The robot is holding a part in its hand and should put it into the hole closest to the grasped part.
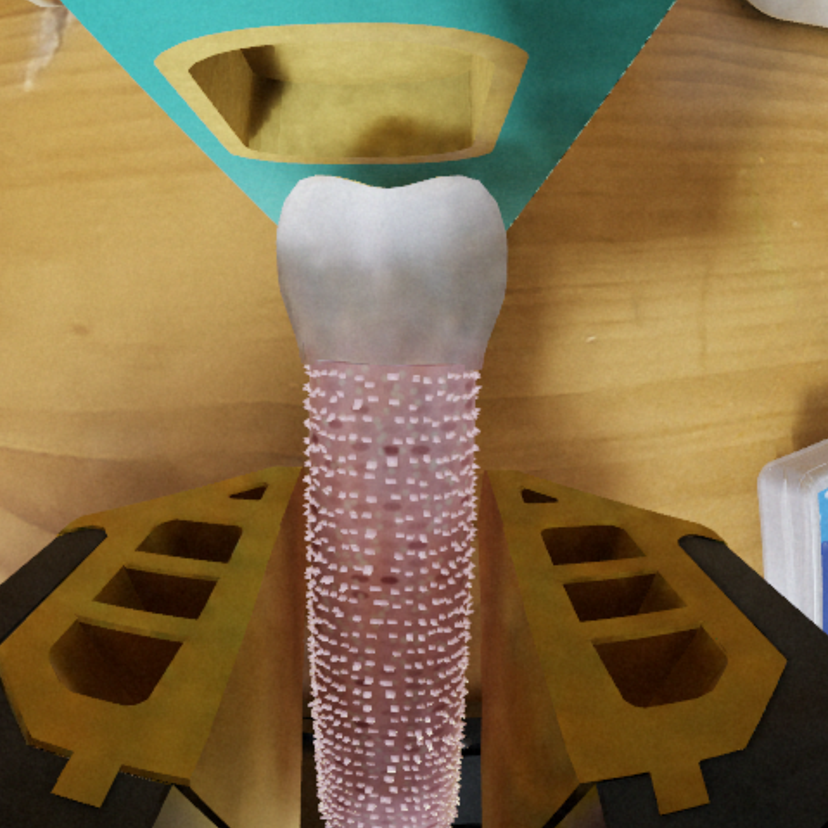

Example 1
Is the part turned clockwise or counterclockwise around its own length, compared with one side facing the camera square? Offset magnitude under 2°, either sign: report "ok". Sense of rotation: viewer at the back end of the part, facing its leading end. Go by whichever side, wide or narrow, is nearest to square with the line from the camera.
counterclockwise

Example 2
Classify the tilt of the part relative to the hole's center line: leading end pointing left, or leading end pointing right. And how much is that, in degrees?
1° right

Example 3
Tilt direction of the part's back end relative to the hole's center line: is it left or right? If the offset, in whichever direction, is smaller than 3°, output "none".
none

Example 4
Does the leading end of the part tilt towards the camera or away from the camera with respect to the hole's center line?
towards

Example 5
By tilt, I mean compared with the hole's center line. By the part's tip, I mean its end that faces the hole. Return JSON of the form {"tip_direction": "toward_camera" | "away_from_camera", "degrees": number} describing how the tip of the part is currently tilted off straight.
{"tip_direction": "toward_camera", "degrees": 5}

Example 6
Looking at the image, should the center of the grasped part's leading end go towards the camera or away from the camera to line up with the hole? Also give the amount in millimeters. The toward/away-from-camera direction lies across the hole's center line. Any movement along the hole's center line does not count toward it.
13 mm towards

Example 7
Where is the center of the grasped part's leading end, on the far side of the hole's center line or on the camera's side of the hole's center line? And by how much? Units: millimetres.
13 mm to the far side

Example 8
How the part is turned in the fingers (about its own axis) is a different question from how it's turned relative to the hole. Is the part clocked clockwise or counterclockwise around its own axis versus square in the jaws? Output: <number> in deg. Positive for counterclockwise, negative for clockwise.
5

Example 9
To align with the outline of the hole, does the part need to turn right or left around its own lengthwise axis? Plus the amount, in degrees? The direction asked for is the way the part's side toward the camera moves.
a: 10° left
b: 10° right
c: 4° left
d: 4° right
d

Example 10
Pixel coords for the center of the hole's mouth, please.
(348, 111)

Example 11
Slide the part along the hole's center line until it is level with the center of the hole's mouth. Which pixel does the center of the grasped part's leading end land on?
(399, 148)
